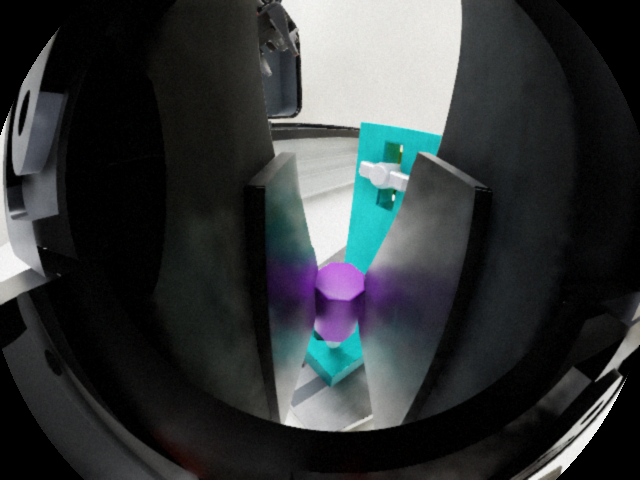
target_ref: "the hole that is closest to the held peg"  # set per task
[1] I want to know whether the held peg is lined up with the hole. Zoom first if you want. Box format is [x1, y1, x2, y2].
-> [280, 290, 380, 390]
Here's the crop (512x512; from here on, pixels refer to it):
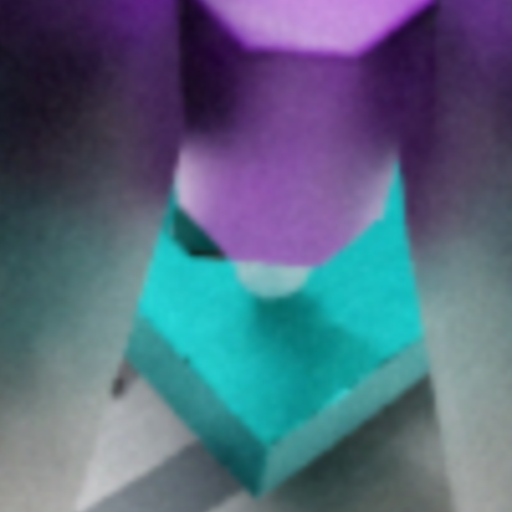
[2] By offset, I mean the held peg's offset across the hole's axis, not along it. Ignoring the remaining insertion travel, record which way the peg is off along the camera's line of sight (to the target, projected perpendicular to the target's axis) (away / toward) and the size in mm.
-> Toward, 8.8 mm
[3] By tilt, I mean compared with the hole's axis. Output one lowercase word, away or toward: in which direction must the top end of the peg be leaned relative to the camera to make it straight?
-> away
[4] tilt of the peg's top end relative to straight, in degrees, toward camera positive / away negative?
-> +12°
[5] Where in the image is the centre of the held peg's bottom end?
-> (270,277)
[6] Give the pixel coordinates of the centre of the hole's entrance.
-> (212,219)
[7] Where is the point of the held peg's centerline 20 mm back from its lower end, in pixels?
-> (280,194)
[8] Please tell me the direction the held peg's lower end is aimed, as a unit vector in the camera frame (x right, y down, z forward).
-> [0.00, 0.75, 0.66]
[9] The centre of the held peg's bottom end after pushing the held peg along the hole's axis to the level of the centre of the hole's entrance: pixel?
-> (267,290)
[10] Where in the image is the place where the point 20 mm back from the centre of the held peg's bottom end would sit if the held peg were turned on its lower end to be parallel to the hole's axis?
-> (290,159)
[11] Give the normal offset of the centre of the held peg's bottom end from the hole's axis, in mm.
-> 11.3 mm
